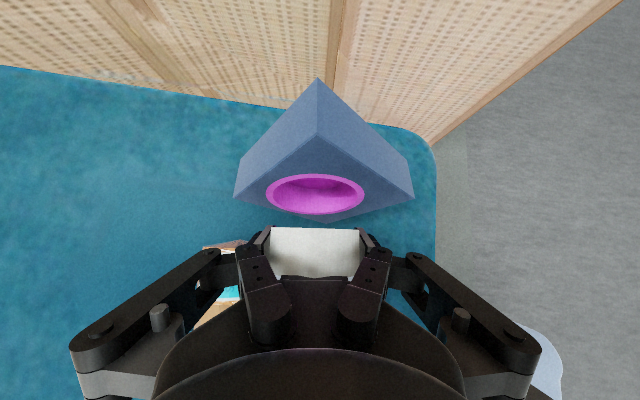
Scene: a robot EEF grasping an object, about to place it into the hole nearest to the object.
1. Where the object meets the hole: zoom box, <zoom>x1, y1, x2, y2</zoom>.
<zoom>250, 150, 390, 290</zoom>
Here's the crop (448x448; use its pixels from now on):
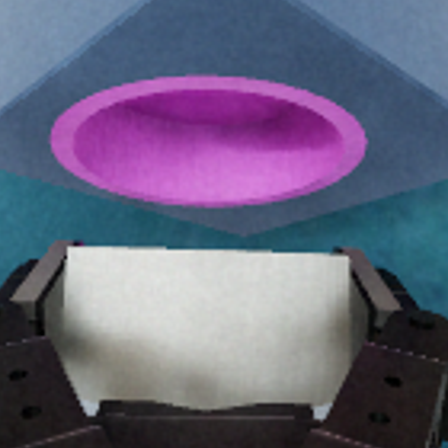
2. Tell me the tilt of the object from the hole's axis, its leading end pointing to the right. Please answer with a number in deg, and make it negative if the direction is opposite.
+1
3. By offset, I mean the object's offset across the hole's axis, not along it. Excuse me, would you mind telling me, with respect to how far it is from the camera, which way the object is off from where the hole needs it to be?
Too far from the camera
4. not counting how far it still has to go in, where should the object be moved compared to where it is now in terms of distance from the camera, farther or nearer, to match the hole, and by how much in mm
nearer, 4.1 mm
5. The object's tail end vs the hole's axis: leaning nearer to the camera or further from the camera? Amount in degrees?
14 degrees further
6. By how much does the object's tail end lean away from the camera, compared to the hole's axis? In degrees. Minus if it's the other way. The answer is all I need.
+14
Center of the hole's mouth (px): (209, 156)
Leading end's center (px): (209, 252)
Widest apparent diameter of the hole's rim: 273 px
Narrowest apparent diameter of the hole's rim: 111 px
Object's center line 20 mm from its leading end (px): (206, 339)
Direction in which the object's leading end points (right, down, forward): [0.03, -0.99, 0.16]
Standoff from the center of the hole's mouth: 22.9 mm
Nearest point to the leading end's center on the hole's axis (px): (207, 247)
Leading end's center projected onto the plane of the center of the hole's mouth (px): (210, 163)
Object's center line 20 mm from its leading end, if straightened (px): (208, 340)
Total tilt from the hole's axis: 14 degrees
